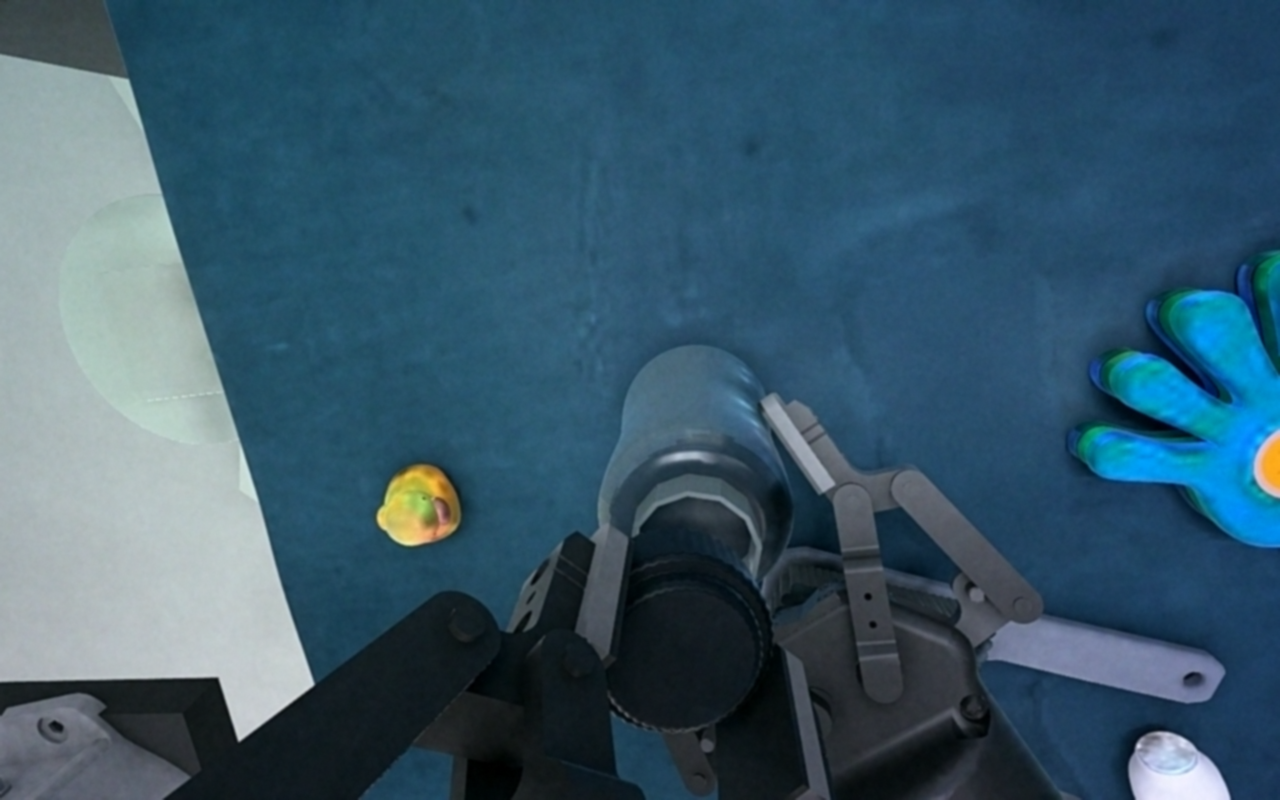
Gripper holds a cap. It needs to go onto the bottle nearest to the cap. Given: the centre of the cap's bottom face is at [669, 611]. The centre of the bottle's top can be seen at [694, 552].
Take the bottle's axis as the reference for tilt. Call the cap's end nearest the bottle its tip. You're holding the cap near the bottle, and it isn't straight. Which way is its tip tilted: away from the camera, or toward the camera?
away

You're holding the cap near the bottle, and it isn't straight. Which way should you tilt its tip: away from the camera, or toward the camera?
toward

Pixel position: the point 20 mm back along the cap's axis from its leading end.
[680, 659]

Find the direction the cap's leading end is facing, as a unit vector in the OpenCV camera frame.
[-0.08, -0.18, 0.98]

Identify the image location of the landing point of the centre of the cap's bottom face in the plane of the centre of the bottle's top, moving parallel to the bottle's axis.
[673, 549]

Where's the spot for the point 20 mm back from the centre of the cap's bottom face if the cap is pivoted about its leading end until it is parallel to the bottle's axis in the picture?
[664, 668]

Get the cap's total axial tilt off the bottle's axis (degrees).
11°

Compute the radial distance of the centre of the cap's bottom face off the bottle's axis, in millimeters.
5 mm
